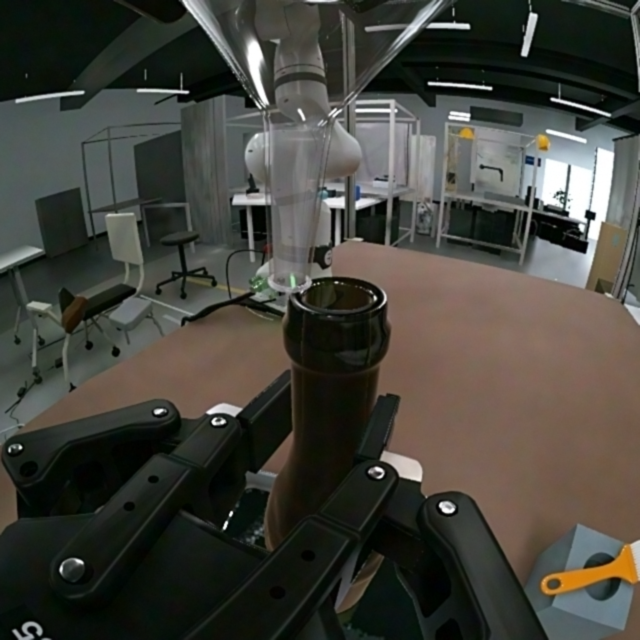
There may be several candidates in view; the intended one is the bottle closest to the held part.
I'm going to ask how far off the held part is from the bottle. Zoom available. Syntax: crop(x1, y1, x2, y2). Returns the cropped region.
crop(100, 150, 360, 410)
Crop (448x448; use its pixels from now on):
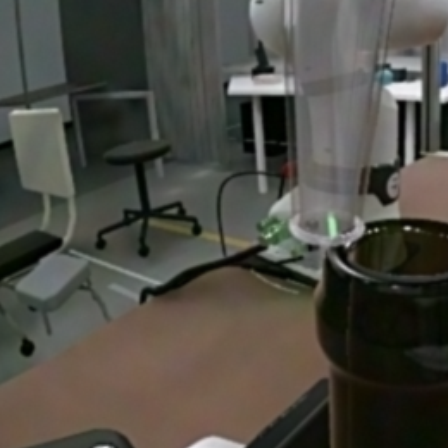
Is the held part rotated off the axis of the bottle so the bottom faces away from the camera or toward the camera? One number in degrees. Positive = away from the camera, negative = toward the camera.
3
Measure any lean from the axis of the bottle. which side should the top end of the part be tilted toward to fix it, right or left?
left
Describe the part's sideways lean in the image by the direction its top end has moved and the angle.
Right, 5°
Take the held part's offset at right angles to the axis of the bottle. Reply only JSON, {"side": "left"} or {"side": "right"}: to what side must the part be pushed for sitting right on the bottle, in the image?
{"side": "right"}
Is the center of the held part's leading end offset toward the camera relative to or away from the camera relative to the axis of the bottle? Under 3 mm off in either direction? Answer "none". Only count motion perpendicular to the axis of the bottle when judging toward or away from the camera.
none
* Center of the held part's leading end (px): (326, 230)
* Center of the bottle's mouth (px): (410, 248)
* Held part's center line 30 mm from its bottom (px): (335, 44)
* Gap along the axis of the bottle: 3.6 mm
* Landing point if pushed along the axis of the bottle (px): (327, 251)
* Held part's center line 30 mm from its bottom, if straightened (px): (319, 43)
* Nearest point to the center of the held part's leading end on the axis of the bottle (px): (410, 228)
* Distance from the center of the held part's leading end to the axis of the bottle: 13.7 mm
